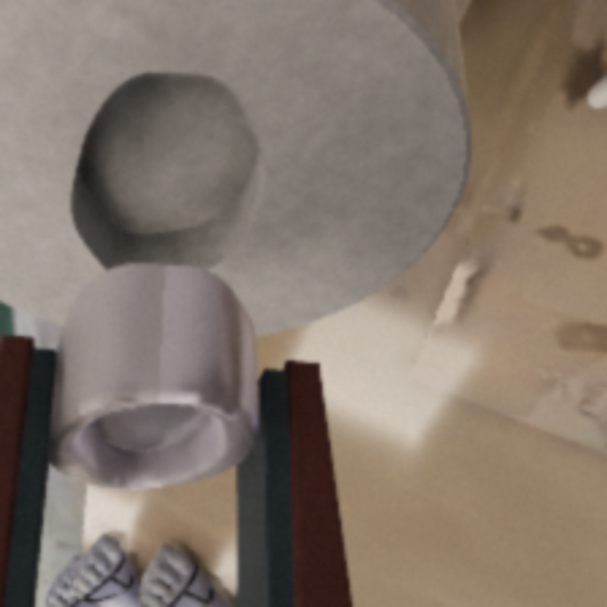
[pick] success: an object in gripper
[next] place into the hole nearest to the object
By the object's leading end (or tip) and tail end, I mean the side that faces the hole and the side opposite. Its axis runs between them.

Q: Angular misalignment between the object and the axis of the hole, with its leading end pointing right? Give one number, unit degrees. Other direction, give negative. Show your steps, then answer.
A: Leading end at (154, 348)
10 mm back along its center line: (151, 414)
If it were straight, that would be at (150, 410)
The difference has a component of 0.7 px right
At about 7.27 px/mm, that's 0.7 / 7.27 = 0.1 mm
Its tail end leans asin(0.1 / 10) = 1° that way, so its leading end points left
=> -1
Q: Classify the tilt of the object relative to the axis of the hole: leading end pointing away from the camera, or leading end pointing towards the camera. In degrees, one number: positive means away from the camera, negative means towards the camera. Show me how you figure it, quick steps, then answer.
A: Leading end at (154, 348)
10 mm back along its center line: (151, 414)
If it were straight, that would be at (150, 410)
The difference has a component of 3.4 px away from the camera
At about 3.35 px/mm, that's 3.4 / 3.35 = 1.0 mm
Its tail end leans asin(1.0 / 10) = 6° that way, so its leading end points towards the camera
=> -6
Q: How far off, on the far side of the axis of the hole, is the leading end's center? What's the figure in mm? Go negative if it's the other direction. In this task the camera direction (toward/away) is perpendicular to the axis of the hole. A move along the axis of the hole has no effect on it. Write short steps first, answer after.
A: Leading end at (154, 348), hole at (165, 194)
Gap along the axis ≈ 28.1 mm
Pushed straight in, it lands at (164, 193)
Its miss has a component of 0.5 px towards the camera
Scale that way ≈ 4.28 px/mm
Offset = 0.5 / 4.28 = 0.1 mm
=> -0.1
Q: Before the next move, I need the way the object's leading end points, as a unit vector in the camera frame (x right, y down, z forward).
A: [0.07, -0.93, 0.36]
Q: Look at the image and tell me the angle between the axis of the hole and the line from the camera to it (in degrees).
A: 50
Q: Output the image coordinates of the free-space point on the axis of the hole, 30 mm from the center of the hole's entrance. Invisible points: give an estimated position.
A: (154, 360)
